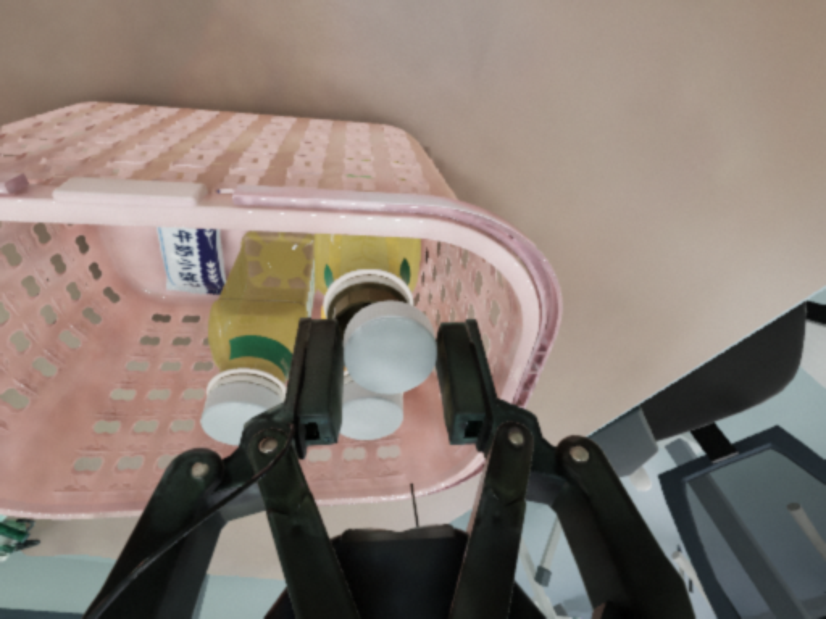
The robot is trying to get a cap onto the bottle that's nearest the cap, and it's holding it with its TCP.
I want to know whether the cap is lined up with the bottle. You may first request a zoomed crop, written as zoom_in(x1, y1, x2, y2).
zoom_in(310, 220, 520, 430)
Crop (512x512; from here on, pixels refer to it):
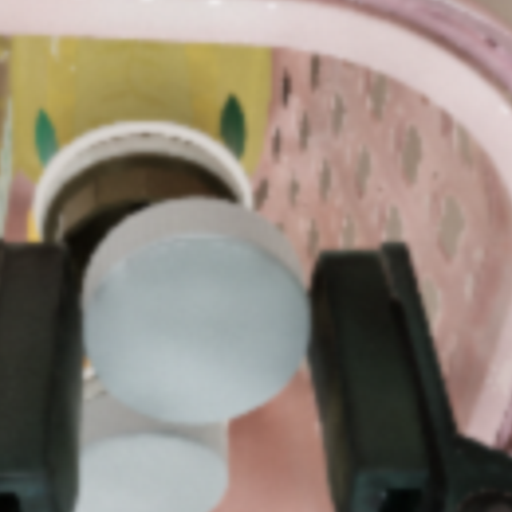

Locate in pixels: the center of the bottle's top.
[147, 266]

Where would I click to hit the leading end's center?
[194, 295]

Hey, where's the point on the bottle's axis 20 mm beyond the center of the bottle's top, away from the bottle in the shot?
[150, 347]

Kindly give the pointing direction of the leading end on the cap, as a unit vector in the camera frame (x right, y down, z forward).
[-0.10, -0.45, 0.89]

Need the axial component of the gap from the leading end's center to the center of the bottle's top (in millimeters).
8.5 mm

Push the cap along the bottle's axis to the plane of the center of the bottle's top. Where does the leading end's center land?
[191, 263]

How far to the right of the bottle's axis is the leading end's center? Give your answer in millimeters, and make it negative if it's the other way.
8.1

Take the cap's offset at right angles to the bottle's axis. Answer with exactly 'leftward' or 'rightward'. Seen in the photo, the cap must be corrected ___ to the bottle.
leftward

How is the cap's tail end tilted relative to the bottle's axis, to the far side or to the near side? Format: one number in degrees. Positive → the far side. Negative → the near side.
-13

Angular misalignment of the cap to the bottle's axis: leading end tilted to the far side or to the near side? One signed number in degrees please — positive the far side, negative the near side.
13

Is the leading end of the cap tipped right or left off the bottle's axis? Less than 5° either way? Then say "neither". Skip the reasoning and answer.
neither
